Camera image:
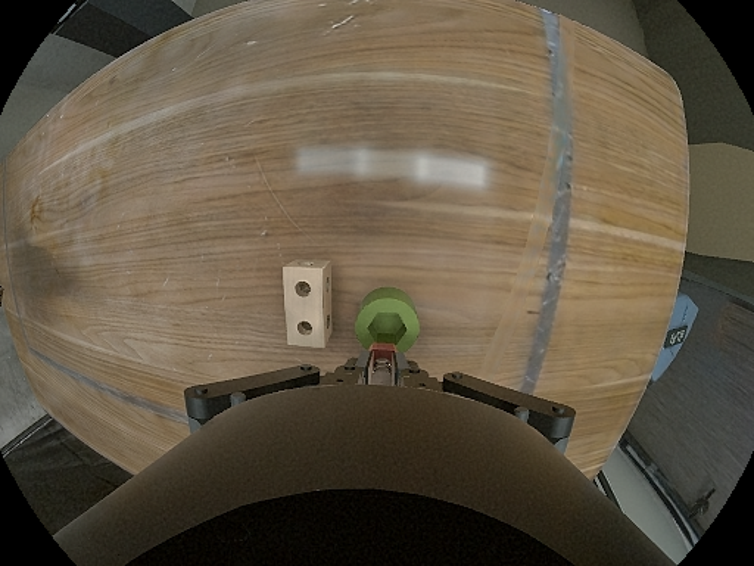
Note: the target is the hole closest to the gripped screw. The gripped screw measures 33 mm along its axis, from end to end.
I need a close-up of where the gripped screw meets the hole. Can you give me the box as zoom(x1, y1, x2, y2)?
zoom(320, 280, 470, 430)
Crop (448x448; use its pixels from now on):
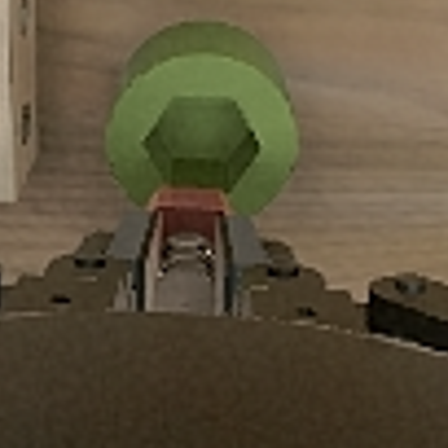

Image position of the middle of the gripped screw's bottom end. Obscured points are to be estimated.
[187, 235]

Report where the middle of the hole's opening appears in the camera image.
[201, 146]

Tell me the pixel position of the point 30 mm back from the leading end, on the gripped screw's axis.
[184, 296]

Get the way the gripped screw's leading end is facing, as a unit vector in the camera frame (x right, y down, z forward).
[0.04, -0.13, 0.99]

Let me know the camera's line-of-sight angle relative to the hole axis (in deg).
24°

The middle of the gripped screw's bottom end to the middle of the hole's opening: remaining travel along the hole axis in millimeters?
Unclear at this size: roughly 17 to 38 mm. A closer look would help.

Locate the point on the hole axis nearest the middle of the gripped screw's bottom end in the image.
[201, 189]

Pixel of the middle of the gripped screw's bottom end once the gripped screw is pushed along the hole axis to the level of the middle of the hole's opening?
[190, 188]

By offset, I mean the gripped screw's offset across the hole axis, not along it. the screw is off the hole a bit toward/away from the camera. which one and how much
away, 11.4 mm

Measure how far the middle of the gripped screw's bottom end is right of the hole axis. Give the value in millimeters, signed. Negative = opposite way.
-2.5

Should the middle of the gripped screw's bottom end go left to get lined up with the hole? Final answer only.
no

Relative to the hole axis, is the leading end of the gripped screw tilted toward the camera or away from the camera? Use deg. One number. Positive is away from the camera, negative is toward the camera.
7

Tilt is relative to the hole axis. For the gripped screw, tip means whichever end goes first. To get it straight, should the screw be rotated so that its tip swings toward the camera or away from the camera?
Toward the camera
